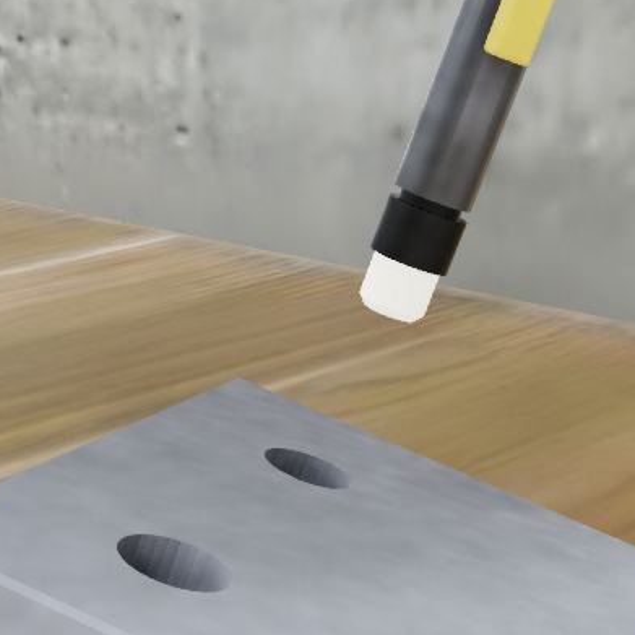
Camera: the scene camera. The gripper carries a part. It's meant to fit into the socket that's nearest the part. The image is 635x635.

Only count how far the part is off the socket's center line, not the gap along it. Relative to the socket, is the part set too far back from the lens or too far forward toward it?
Too far forward toward the lens, 5.7 mm.

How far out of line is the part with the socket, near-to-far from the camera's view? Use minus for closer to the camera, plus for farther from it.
-5.7 mm

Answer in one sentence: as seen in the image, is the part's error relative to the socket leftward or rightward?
Its error is rightward.

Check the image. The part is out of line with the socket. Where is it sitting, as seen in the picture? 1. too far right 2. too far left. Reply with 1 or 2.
1
